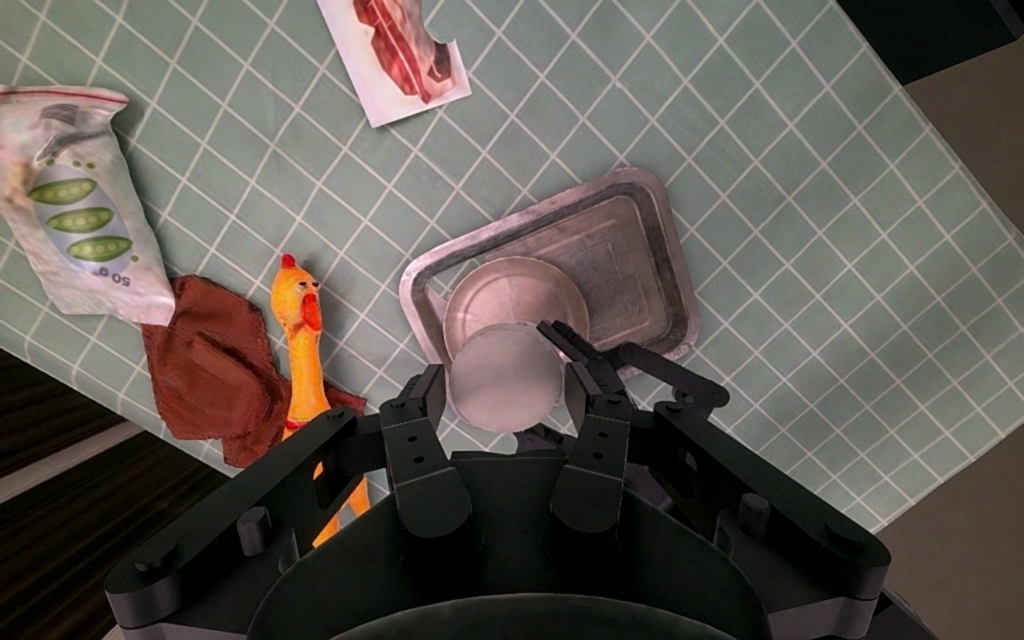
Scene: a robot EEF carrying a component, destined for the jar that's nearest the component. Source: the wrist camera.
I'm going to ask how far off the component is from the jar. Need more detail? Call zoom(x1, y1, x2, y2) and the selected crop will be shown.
zoom(390, 250, 600, 460)
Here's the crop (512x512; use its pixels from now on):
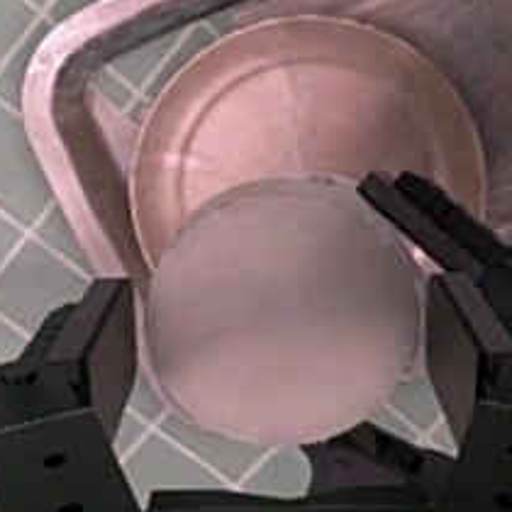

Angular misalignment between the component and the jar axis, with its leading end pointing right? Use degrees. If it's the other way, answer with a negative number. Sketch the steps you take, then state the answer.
Leading end at (289, 306)
10 mm back along its center line: (290, 327)
If it were straight, that would be at (290, 327)
The difference has a component of 0.7 px right
At about 5.15 px/mm, that's 0.7 / 5.15 = 0.1 mm
Its tail end leans asin(0.1 / 10) = 1° that way, so its leading end points left
Final answer: -1

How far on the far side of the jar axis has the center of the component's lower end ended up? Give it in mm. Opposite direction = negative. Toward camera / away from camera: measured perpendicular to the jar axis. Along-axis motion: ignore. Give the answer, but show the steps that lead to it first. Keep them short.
Leading end at (289, 306), jar at (322, 316)
Gap along the axis ≈ 15.6 mm
Pushed straight on, it lands at (289, 278)
Its miss has a component of 39.8 px toward the camera
Scale that way ≈ 4.09 px/mm
Offset = 39.8 / 4.09 = 9.7 mm
Final answer: -9.7

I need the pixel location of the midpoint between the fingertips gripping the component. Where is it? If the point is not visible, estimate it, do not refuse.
(281, 325)

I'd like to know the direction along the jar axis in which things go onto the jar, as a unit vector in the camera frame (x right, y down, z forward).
[-0.01, -0.24, 0.97]

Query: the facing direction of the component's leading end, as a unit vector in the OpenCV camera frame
[-0.03, -0.24, 0.97]

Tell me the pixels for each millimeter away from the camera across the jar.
4.0
